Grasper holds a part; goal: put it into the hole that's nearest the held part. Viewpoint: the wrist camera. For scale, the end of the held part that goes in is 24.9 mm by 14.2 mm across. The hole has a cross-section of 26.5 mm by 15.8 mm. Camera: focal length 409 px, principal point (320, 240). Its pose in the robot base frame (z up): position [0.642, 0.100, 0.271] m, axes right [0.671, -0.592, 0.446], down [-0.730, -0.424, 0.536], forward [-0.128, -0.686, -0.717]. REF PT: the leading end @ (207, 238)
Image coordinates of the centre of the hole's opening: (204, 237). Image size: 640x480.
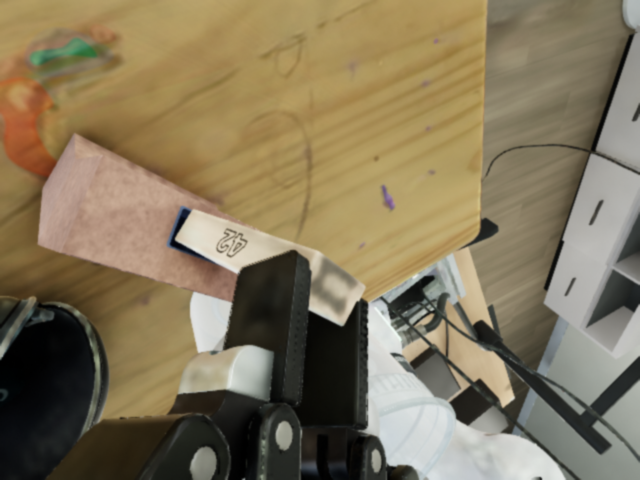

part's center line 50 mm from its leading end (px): (280, 269)
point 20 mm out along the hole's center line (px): (232, 242)
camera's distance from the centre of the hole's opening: 17.6 cm
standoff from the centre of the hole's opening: 2 mm
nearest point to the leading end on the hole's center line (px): (207, 238)
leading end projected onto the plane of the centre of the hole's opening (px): (204, 237)
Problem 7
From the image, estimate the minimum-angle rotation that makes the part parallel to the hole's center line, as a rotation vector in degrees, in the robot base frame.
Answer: [1, 8, 0]
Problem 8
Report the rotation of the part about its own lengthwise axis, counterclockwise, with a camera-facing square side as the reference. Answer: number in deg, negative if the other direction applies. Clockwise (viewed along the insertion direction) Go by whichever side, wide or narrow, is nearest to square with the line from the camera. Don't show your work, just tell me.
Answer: -6.7
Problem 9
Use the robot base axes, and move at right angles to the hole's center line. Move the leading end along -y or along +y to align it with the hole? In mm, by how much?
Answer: 0 mm
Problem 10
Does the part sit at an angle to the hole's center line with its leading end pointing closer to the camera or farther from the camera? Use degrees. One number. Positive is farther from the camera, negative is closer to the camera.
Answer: 3.1
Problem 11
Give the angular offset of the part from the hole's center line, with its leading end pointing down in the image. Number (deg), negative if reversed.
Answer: -7.3
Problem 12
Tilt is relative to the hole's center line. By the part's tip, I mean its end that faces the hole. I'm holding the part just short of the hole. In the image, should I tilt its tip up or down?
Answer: Down
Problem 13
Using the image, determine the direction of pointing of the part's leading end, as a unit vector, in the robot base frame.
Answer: [-0.39, -0.01, -0.92]
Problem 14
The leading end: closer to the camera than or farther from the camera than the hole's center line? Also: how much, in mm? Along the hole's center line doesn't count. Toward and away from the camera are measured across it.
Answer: 0 mm
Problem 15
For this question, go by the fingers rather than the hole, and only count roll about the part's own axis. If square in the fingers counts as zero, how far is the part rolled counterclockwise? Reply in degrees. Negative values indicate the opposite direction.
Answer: 1.3
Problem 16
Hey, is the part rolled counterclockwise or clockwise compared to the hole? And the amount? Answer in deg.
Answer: clockwise, 7.5°
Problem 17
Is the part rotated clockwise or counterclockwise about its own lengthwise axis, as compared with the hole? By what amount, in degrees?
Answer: clockwise, 7.5°
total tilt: 8.0°
